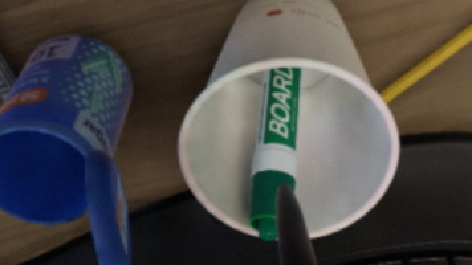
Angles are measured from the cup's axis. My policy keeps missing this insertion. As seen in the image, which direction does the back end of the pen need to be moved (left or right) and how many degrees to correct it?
Left, 4.1 degrees

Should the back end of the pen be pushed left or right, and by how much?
Left, 4.1°

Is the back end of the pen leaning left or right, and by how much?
Right, 4.1°

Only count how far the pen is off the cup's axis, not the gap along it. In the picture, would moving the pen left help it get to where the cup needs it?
No

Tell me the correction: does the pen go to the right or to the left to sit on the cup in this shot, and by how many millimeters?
To the right, 1.6 millimeters

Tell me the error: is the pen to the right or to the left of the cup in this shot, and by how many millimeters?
To the left, 1.6 millimeters

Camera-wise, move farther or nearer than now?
Farther

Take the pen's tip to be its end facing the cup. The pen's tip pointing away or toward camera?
away
